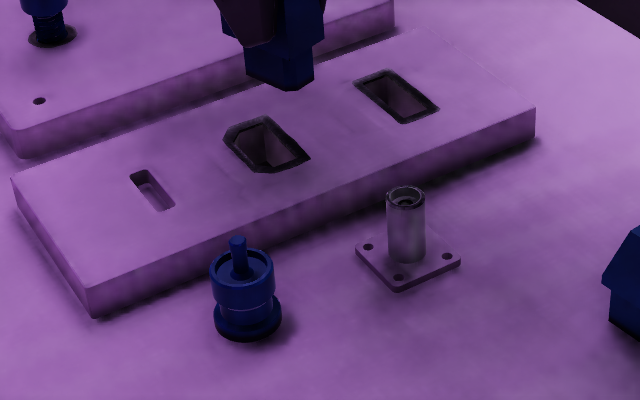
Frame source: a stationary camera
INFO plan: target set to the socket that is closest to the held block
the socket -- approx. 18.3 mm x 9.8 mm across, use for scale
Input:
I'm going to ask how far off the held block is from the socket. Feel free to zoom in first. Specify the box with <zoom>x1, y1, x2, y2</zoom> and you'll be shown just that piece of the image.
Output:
<zoom>220, 20, 410, 210</zoom>
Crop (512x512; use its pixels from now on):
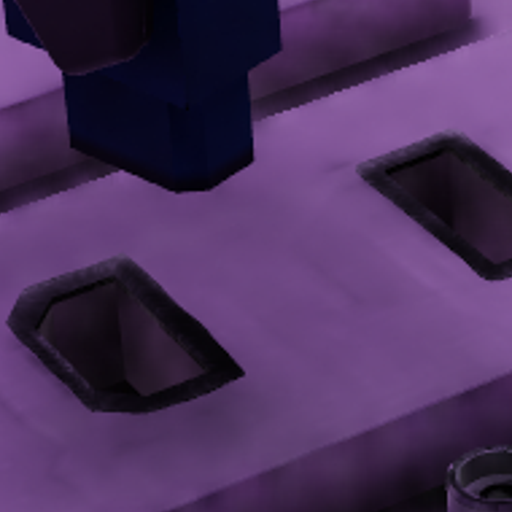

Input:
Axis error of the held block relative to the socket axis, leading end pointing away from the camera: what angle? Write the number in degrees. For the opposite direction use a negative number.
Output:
0

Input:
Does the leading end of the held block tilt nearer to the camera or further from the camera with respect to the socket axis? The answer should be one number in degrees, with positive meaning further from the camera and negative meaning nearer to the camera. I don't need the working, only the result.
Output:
0

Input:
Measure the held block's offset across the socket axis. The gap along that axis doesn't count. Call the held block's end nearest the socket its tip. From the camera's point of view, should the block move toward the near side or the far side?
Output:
Toward the near side.

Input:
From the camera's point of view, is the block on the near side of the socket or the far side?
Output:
The far side.

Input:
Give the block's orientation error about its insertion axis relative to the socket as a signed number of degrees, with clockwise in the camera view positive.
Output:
-18°

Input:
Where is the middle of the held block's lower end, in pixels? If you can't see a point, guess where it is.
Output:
(153, 150)

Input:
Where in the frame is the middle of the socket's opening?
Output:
(113, 340)

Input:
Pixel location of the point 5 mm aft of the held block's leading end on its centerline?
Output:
(149, 100)

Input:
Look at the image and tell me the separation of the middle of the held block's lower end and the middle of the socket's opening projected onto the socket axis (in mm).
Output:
15.6 mm

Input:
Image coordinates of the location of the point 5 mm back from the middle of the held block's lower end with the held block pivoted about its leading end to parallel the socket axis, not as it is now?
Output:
(148, 100)

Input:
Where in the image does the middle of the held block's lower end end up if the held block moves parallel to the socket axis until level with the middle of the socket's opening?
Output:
(169, 299)

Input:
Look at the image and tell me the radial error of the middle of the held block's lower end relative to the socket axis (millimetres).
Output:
7.5 mm
